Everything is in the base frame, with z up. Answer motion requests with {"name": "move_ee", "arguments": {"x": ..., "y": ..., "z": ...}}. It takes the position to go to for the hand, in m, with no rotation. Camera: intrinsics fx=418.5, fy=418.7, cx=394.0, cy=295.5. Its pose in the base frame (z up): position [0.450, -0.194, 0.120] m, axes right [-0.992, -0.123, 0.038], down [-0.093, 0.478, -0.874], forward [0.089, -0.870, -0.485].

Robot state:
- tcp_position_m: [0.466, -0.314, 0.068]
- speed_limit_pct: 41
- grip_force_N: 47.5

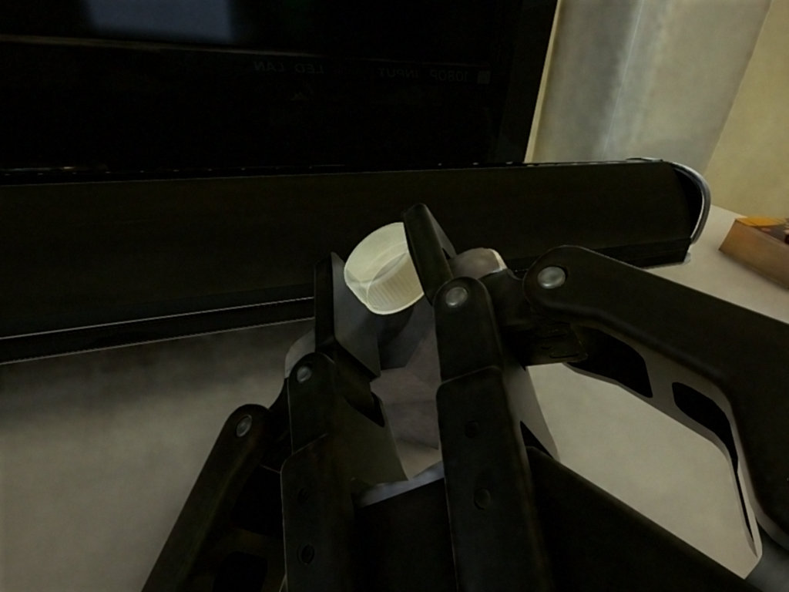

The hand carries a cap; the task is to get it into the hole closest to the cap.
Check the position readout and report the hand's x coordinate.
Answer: 0.466
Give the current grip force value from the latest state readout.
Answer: 47.5 N
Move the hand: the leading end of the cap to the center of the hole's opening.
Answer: {"name": "move_ee", "arguments": {"x": 0.474, "y": -0.315, "z": 0.056}}
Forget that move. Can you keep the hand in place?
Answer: {"name": "move_ee", "arguments": {"x": 0.466, "y": -0.314, "z": 0.068}}
